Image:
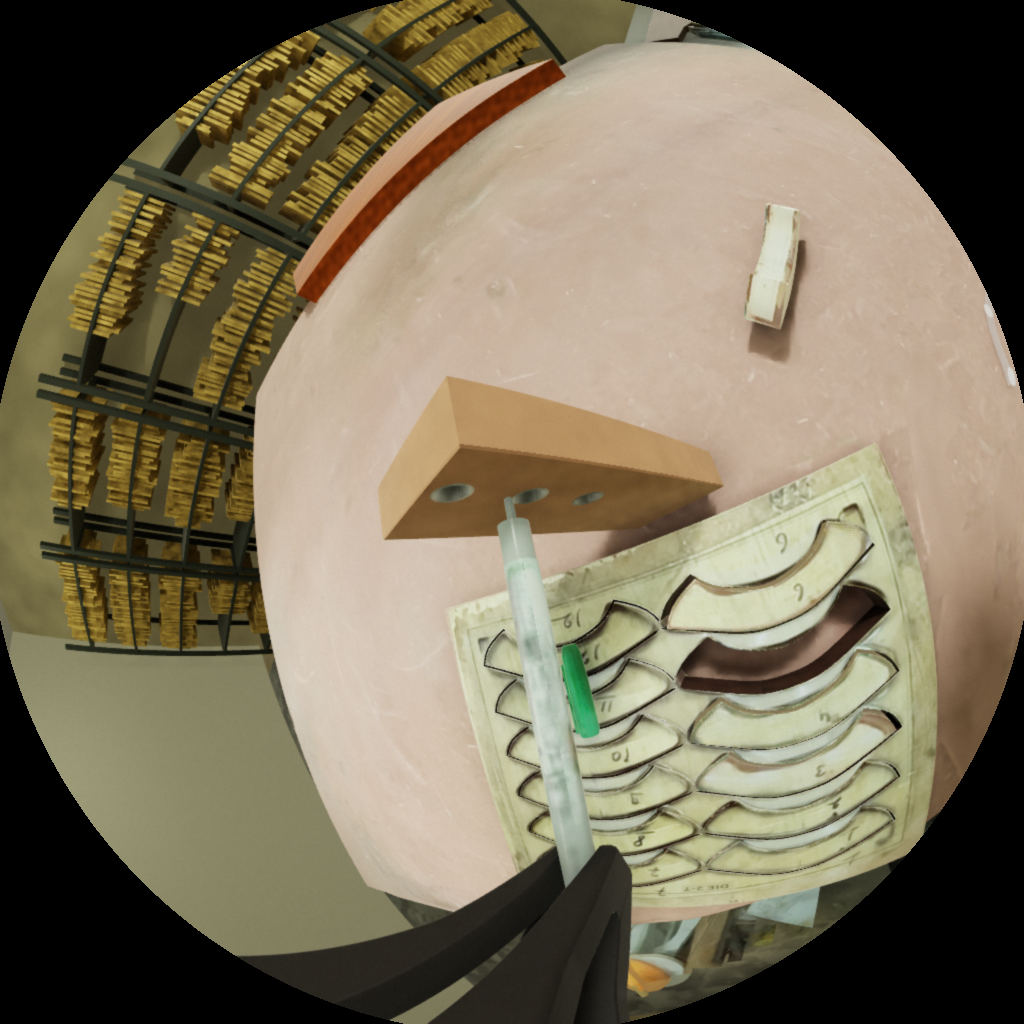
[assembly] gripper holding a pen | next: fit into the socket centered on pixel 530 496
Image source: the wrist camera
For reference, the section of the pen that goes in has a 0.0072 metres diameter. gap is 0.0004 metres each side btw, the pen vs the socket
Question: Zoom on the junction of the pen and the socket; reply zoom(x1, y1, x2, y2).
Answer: zoom(400, 440, 620, 660)
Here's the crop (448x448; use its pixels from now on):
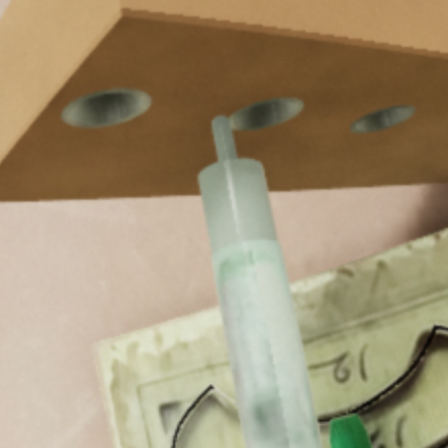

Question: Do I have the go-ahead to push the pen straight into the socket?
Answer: Not yet. Tilt the pen's rear end 2° right and 8° away from the camera, pivoting on its leading end. Shift the pen 5.4 mm right and 8.6 mm away from the camera. Then slide it straight in.
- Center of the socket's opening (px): (265, 114)
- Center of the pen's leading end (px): (219, 116)
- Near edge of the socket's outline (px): (263, 103)
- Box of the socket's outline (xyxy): [234, 100, 296, 127]
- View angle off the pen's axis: 62°
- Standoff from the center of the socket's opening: 1.9 mm
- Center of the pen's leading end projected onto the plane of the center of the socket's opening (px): (215, 101)
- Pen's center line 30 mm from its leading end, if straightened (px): (283, 377)
